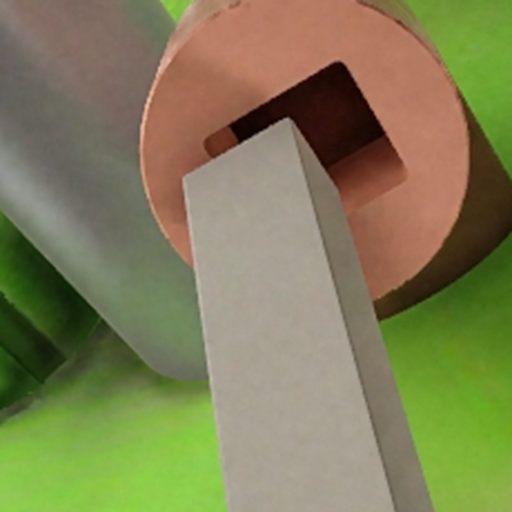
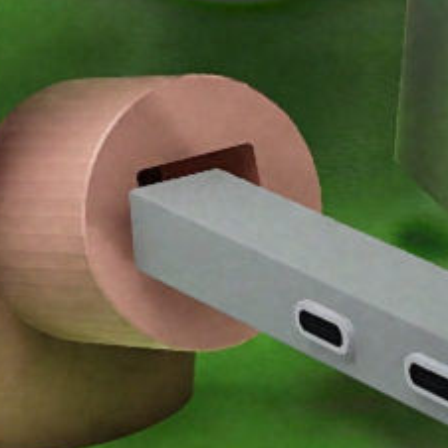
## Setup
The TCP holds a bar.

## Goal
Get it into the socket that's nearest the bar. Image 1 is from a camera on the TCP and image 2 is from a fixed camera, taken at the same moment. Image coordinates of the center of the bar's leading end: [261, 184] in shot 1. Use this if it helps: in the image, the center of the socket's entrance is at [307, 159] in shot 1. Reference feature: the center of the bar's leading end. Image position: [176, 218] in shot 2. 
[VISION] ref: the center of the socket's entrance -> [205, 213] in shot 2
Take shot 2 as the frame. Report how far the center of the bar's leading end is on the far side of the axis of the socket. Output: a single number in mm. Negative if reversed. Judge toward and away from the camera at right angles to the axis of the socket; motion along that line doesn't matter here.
-6.0
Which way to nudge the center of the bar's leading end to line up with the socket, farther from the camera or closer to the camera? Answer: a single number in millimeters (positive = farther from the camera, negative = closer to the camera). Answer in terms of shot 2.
+6.0
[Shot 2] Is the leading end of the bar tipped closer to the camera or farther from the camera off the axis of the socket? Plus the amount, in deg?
2.1 degrees closer
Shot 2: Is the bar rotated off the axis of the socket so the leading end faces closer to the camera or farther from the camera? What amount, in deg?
2.1 degrees closer
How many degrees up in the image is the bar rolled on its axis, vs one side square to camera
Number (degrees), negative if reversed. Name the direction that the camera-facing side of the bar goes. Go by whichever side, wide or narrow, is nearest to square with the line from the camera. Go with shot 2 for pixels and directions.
-34.3
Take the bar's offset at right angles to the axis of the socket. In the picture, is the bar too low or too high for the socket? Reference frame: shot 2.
It's too low in the picture.
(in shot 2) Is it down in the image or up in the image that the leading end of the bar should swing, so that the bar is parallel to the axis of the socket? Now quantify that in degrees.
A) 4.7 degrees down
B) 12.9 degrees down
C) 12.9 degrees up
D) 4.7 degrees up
B
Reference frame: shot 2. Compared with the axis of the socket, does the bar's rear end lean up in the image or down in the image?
Down
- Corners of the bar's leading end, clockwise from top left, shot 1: [179, 176], [289, 112], [340, 192], [234, 252]
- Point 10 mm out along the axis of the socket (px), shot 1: [308, 179]
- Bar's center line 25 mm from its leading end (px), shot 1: [283, 286]
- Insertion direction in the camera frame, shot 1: [-0.13, -0.41, 0.90]
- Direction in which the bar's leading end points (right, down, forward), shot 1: [-0.22, -0.58, 0.79]
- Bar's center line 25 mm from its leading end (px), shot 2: [268, 261]
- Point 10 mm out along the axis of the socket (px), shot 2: [240, 214]
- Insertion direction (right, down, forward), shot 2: [-0.46, -0.01, 0.89]
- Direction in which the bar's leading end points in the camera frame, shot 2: [-0.47, -0.23, 0.85]
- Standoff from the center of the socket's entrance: 2.2 mm
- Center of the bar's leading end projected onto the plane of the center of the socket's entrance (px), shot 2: [168, 217]
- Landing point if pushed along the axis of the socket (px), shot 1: [261, 179]
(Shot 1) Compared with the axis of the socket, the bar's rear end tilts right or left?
Right
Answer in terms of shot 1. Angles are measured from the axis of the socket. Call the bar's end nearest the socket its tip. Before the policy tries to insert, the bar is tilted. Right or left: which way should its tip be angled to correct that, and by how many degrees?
Right, 5.2 degrees
